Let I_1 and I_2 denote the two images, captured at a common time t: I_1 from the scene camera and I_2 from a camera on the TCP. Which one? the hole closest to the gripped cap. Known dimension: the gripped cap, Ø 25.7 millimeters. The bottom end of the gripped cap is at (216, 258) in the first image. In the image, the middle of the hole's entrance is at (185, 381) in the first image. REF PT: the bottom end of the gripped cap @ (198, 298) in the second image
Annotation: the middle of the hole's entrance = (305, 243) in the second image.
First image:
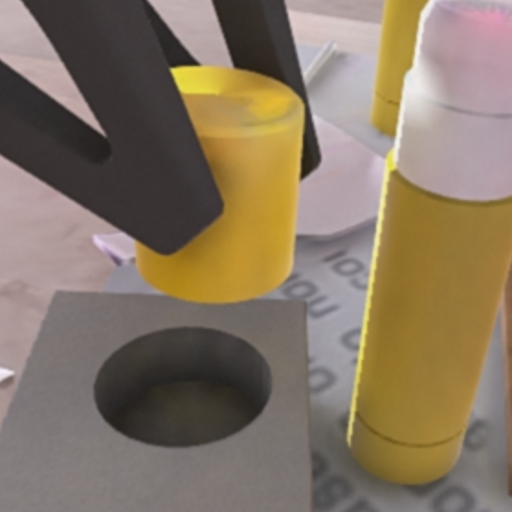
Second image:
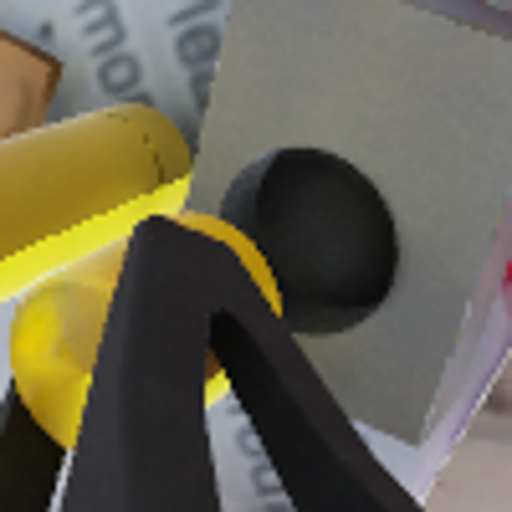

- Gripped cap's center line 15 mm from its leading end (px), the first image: (217, 178)
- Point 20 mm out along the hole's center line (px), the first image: (183, 295)
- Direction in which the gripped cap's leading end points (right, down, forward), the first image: [-0.15, 0.82, 0.55]
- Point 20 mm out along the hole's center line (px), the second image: (251, 277)
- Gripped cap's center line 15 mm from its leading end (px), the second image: (144, 334)
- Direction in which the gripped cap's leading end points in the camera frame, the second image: [0.45, -0.37, 0.81]
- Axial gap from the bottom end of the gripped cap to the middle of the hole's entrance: 25.1 mm
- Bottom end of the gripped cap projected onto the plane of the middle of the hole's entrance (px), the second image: (271, 253)
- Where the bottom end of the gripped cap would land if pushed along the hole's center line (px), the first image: (215, 367)
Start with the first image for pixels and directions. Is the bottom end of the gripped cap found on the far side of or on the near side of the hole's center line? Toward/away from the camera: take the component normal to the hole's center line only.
Far side
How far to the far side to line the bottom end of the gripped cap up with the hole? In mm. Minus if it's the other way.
-3.4
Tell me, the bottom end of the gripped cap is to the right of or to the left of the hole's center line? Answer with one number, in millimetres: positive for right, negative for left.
5.4
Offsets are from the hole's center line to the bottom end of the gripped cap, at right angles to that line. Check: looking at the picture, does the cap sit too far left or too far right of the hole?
Too far right
